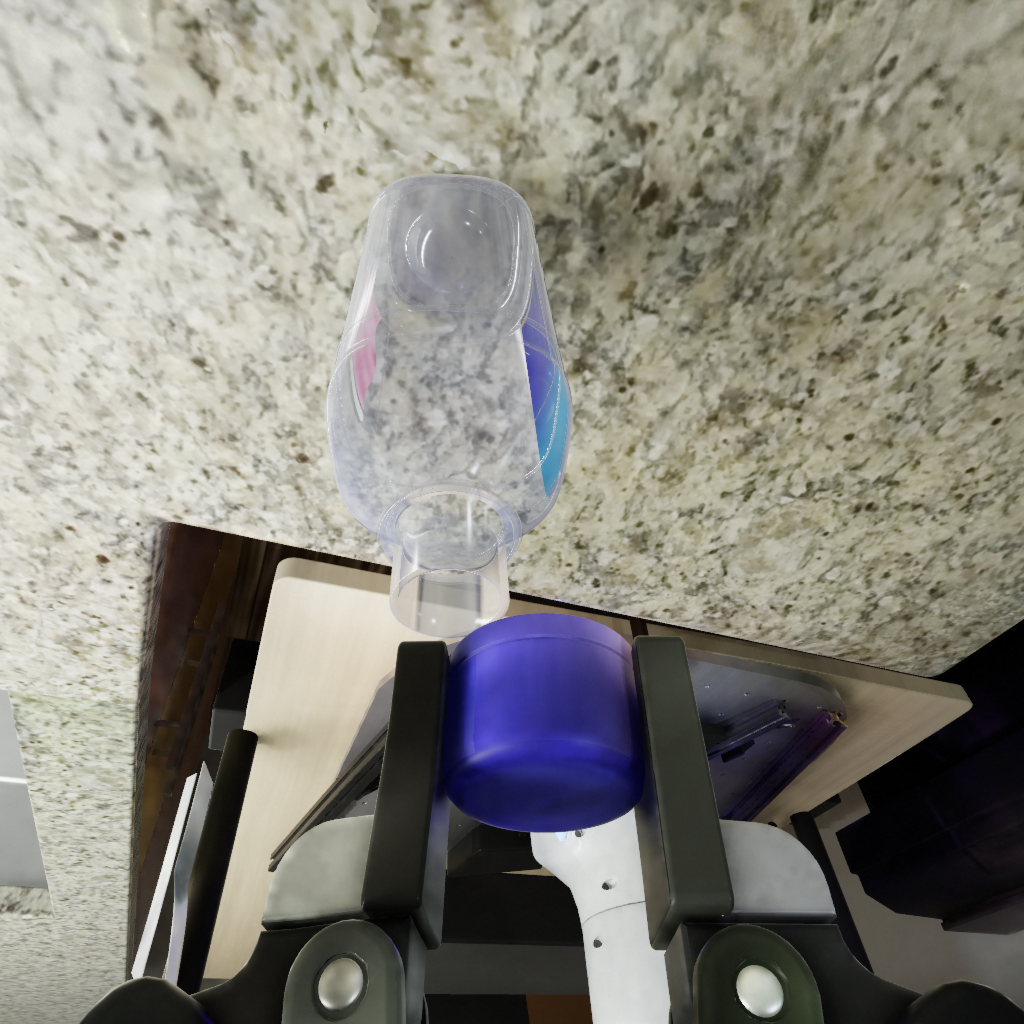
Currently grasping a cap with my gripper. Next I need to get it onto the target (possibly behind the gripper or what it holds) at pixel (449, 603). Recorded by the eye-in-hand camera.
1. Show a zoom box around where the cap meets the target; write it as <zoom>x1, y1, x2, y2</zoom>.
<zoom>170, 310, 740, 880</zoom>
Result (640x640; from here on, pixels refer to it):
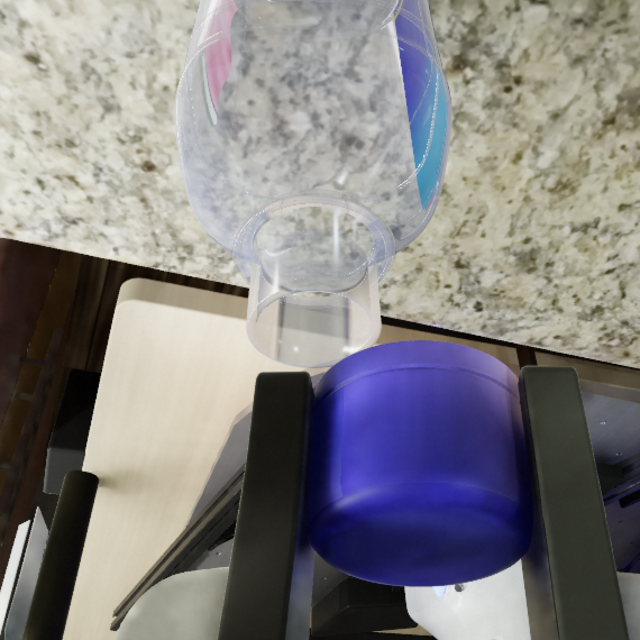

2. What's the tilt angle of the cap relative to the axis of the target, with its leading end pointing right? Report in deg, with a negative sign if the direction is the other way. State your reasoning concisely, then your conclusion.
Leading end at [417, 402]
20 mm back along its center line: [421, 538]
If it were straight, that would be at [431, 538]
The difference has a component of 9.3 px left
At about 7.79 px/mm, that's 9.3 / 7.79 = 1.2 mm
Its rear end leans asin(1.2 / 20) = 3° that way, so its leading end points right
So: 3

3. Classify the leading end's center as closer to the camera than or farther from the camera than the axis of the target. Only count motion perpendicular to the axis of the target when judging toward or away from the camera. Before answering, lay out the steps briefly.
Leading end at [417, 402], target at [314, 329]
Gap along the axis ≈ 26.9 mm
Pushed straight on, it lands at [404, 267]
Its miss has a component of 58.3 px closer to the camera
Scale that way ≈ 3.57 px/mm
Offset = 58.3 / 3.57 = 16.3 mm
So: closer

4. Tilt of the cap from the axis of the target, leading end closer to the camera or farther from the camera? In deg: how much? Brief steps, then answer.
Leading end at [417, 402]
20 mm back along its center line: [421, 538]
If it were straight, that would be at [431, 538]
The difference has a component of 0.6 px closer to the camera
At about 3.29 px/mm, that's 0.6 / 3.29 = 0.2 mm
Its rear end leans asin(0.2 / 20) = 1° that way, so its leading end points farther from the camera
So: farther, 1°
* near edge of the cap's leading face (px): [421, 338]
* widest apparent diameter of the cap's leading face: 210 px
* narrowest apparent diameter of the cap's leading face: 117 px
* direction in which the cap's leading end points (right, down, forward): [0.01, -0.70, 0.72]
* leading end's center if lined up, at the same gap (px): [311, 462]
